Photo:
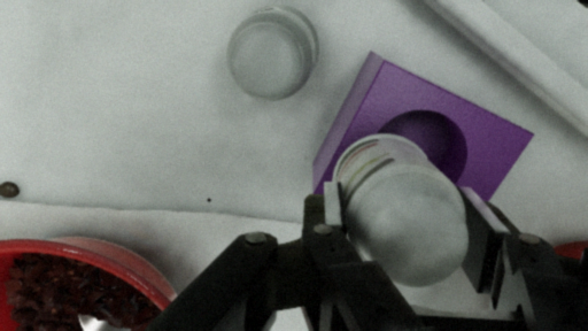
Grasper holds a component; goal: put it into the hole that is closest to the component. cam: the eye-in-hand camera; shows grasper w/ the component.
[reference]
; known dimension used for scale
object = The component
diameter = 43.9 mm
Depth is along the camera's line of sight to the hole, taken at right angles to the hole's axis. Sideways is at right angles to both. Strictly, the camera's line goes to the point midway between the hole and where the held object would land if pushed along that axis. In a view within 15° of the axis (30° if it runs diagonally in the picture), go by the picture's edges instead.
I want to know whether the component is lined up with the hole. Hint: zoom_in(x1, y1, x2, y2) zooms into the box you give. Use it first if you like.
zoom_in(250, 1, 580, 331)
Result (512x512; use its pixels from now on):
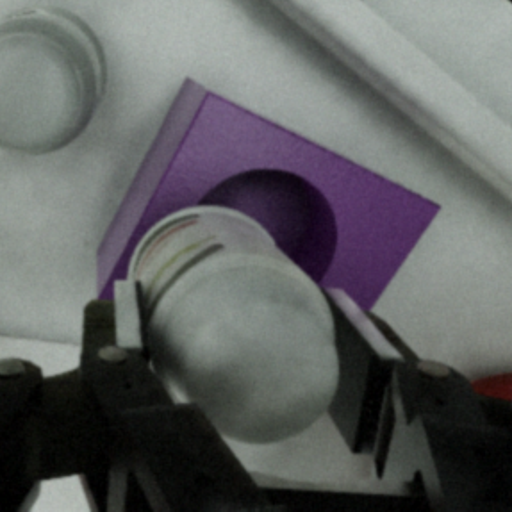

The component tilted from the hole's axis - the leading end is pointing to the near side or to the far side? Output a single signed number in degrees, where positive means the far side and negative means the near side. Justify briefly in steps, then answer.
If it were straight, the component would be seen about 24° from end-on
It's seen about 18° from end-on
Its back end leans 24 - 18 = 6° to the near side, so its leading end points to the far side
So: 6

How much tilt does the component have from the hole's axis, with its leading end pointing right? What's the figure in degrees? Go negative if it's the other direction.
-3
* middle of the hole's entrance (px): (259, 243)
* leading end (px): (204, 280)
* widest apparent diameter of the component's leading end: 156 px
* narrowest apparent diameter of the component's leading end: 147 px
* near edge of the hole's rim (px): (225, 179)
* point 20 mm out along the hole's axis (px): (276, 267)
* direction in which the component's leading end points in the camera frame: [0.04, -0.22, 0.97]
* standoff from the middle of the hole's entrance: 11.8 mm
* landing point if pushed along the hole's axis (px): (198, 266)
